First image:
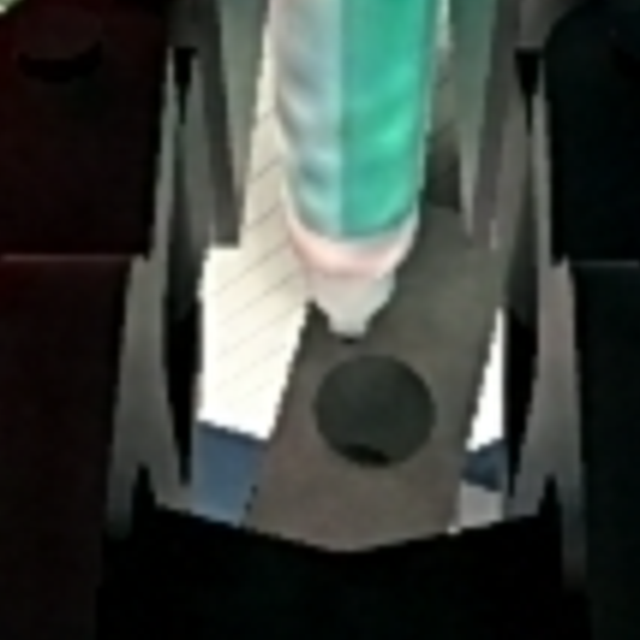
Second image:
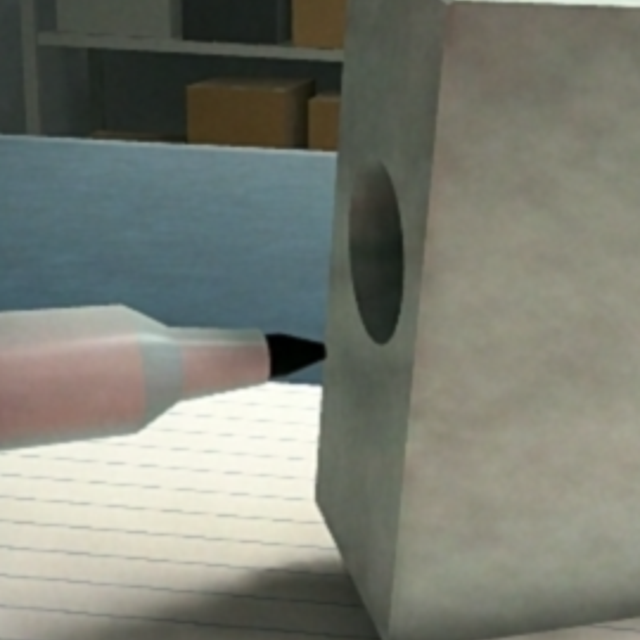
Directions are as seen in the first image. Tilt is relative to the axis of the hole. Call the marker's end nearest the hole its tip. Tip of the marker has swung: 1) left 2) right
2

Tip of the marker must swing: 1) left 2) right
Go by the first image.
1

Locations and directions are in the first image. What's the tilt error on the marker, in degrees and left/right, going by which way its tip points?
4° right

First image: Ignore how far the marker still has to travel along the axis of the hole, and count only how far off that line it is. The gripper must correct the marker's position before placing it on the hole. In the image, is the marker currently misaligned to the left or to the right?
To the left

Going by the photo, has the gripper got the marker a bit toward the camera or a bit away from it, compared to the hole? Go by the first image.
A bit away from the camera, 7.6 mm.

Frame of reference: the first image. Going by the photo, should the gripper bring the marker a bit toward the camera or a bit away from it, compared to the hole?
A bit toward the camera, 7.6 mm.
